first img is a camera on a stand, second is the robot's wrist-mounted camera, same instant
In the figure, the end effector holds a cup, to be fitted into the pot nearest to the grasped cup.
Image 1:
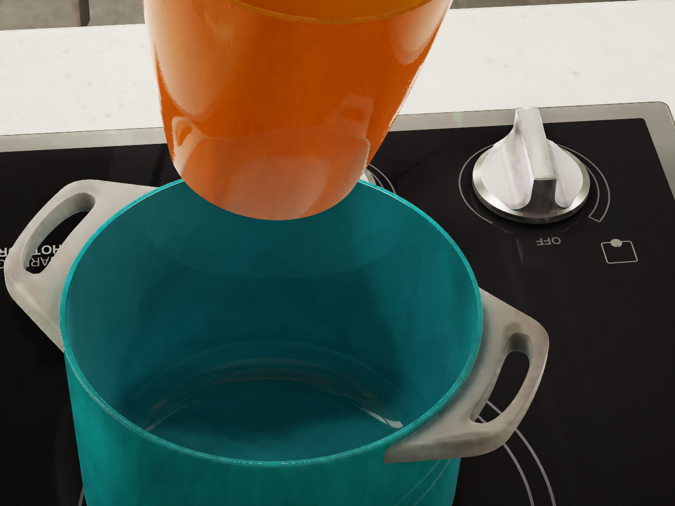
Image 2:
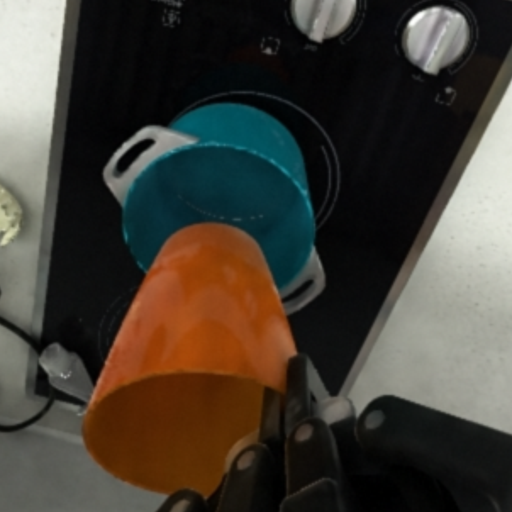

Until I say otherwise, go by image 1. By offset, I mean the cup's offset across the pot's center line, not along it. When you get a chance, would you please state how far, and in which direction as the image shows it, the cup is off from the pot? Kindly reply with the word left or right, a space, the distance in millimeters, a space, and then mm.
left 1.9 mm

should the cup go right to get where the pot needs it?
yes

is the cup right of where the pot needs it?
no

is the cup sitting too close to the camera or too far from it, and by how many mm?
too far from the camera, 13.7 mm

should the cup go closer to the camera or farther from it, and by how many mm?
closer to the camera, 13.7 mm

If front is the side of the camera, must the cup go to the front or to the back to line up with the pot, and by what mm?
To the front, 13.7 mm.

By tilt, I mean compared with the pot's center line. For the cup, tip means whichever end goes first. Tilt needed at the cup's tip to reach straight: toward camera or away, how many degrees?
Toward, 5°

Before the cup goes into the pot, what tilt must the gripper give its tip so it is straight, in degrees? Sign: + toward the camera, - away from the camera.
+5°

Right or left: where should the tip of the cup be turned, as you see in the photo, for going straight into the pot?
right

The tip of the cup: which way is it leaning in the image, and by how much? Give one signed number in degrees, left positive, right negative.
6°
